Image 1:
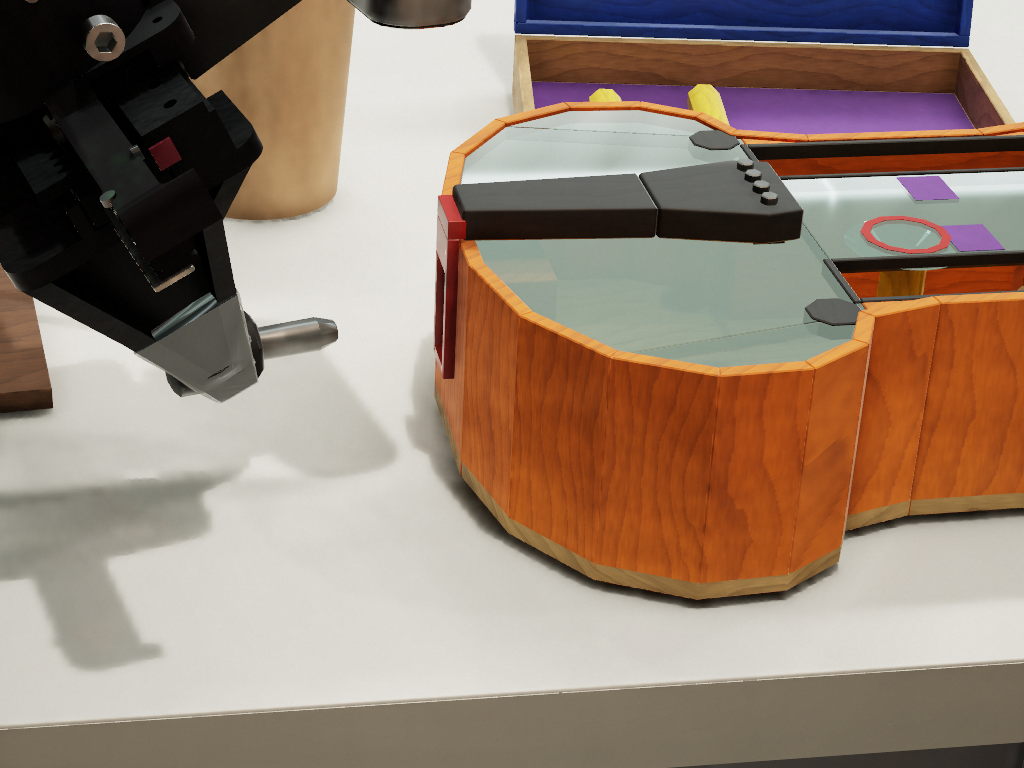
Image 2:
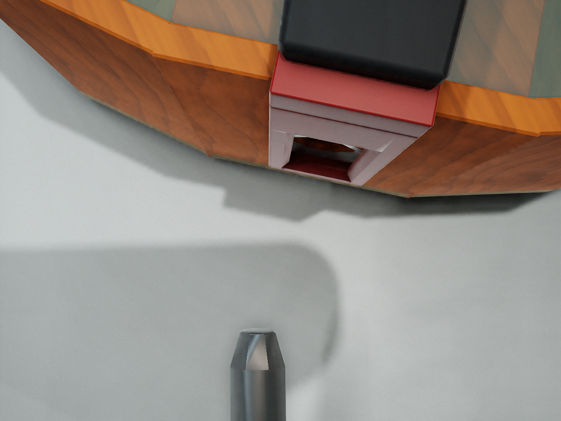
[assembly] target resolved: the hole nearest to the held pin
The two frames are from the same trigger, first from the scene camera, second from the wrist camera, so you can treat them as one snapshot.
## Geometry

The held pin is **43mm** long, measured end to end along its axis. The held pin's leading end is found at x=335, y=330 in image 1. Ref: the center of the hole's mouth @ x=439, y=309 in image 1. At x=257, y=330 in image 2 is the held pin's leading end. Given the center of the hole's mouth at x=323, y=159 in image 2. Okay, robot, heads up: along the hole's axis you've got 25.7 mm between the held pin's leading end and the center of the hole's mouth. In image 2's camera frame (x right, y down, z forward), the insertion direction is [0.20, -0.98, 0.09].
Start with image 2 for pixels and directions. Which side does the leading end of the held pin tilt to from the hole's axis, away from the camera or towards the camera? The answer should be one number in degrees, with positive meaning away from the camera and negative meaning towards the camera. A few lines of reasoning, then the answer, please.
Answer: If it were straight, the held pin would be seen about 97° from end-on
It's seen about 98° from end-on
Its back end leans 98 - 97 = 1° away from the camera, so its leading end points towards the camera
=> -1
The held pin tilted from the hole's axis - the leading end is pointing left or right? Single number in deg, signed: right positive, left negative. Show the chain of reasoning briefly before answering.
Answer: Leading end at x=257, y=330
10 mm back along its center line: x=258, y=398
If it were straight, that would be at x=244, y=397
The difference has a component of 14.3 px right
At about 6.8 px/mm, that's 14.3 / 6.8 = 2.1 mm
Its back end leans asin(2.1 / 10) = 12° that way, so its leading end points left
=> -12
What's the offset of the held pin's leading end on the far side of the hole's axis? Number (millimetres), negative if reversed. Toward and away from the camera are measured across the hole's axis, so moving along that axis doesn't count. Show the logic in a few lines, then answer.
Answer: Image 2: leading end at x=257, y=330, hole at x=323, y=159
Image 1: leading end at x=335, y=330, hole at x=439, y=309
Let g be the gap along the axis, d the offset away from image 2's camera, and s the offset to the right in image 2
s ≈ -4.6 mm
In image 2 it looks 26.5 mm out along the axis: 0.98 g + 0.18 d + 0.01 s = 26.5
In image 1 it looks 3.9 mm across the axis (down is positive): 0.9 d + 0.43 s = 3.9
Solving: g = 25.9 mm, d = 6.5 mm
=> 6.5
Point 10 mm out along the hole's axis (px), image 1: x=400, y=311
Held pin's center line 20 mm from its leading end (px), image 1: x=259, y=344
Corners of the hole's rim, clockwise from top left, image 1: x=437, y=256, x=444, y=273, x=442, y=362, x=435, y=343
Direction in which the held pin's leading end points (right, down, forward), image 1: [0.92, -0.19, 0.35]
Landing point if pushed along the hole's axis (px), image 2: x=291, y=161
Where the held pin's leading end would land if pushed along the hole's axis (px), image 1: x=436, y=324
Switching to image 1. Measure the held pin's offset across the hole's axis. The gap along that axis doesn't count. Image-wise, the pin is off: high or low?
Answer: Low
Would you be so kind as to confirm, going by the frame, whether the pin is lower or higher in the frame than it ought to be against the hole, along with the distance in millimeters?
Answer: Lower, 3.9 mm
